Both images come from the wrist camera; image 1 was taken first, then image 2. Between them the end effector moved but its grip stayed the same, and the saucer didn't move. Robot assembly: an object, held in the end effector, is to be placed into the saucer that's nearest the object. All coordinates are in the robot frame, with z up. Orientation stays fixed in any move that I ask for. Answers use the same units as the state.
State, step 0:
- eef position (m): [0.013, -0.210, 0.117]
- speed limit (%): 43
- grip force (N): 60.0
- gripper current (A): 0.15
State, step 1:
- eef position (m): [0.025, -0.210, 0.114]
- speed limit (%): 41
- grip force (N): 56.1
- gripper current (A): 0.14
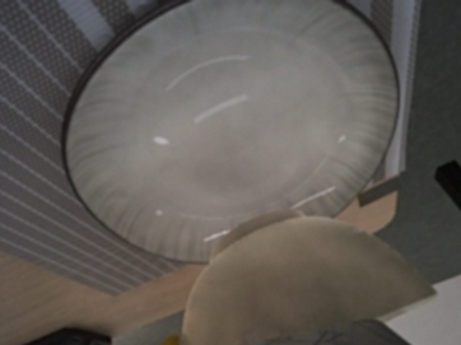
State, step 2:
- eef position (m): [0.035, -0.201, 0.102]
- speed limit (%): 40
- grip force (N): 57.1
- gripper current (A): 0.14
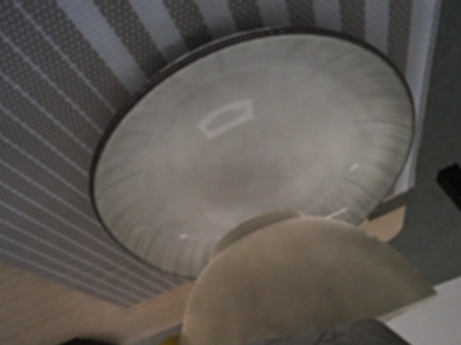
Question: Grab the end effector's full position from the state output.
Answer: [0.035, -0.201, 0.102]
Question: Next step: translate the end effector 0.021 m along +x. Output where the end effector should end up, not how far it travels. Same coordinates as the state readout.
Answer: [0.056, -0.201, 0.102]
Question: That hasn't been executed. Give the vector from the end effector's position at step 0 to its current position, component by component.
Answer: [0.022, 0.009, -0.015]
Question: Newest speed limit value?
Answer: 40%
